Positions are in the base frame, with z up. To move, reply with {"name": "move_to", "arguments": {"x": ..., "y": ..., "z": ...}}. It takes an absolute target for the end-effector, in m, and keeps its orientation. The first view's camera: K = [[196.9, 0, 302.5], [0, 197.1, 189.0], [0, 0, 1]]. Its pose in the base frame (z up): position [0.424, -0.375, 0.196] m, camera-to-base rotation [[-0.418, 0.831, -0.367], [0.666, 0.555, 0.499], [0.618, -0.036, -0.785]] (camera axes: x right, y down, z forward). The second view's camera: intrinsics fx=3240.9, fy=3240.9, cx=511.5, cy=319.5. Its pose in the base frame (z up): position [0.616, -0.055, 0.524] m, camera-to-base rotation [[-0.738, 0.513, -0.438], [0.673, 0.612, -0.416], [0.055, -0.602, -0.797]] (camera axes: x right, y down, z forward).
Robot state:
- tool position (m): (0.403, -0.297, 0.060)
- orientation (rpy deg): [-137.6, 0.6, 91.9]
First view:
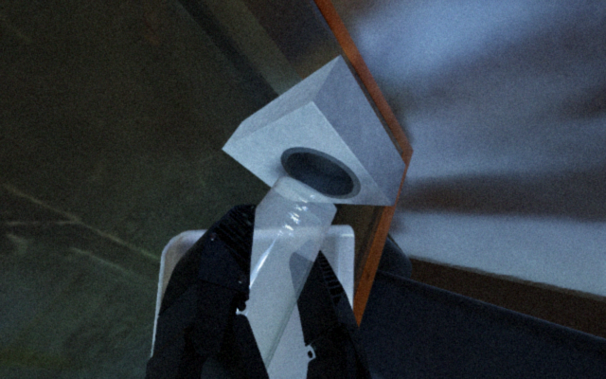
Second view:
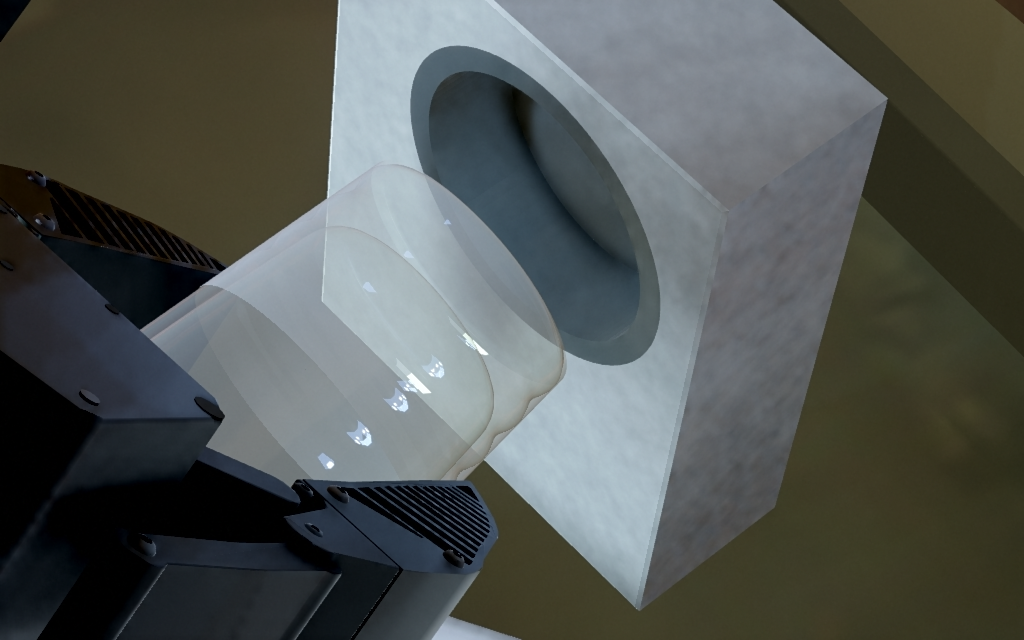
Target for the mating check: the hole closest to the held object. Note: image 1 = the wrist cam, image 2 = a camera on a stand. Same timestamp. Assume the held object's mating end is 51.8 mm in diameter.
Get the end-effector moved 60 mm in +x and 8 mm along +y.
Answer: {"name": "move_to", "arguments": {"x": 0.463, "y": -0.289, "z": 0.060}}
